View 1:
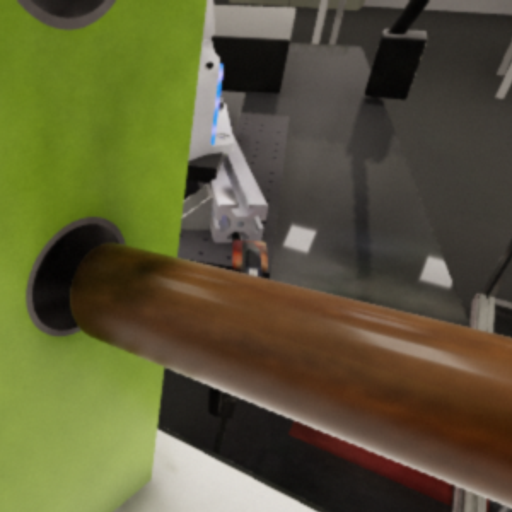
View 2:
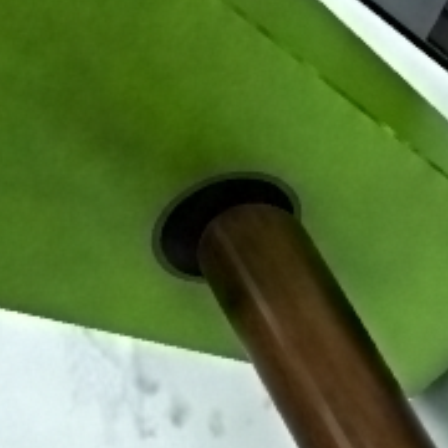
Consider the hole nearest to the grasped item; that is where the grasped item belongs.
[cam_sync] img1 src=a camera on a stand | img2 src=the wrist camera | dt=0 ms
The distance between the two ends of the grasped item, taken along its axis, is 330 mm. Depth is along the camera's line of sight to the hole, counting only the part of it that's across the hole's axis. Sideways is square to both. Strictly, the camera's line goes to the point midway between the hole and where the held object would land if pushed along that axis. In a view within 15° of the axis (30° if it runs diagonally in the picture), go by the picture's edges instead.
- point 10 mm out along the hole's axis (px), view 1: (118, 306)
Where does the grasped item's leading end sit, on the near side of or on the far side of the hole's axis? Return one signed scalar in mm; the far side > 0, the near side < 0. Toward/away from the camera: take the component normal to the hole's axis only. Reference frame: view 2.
0
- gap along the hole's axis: 3 mm
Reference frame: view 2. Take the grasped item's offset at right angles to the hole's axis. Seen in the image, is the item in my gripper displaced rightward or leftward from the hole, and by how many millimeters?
Rightward, 2 mm
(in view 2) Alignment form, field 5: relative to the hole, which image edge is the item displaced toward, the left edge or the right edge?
Right edge
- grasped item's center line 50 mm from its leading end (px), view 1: (426, 396)
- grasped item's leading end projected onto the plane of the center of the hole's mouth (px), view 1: (86, 280)
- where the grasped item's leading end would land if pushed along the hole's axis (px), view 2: (239, 226)
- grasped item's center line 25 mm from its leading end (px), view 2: (319, 362)
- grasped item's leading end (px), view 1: (98, 288)
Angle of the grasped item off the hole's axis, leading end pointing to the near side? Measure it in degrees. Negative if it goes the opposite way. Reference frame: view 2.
-13
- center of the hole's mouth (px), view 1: (80, 279)
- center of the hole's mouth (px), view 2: (230, 230)
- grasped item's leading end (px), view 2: (250, 243)
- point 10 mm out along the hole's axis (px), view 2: (262, 284)
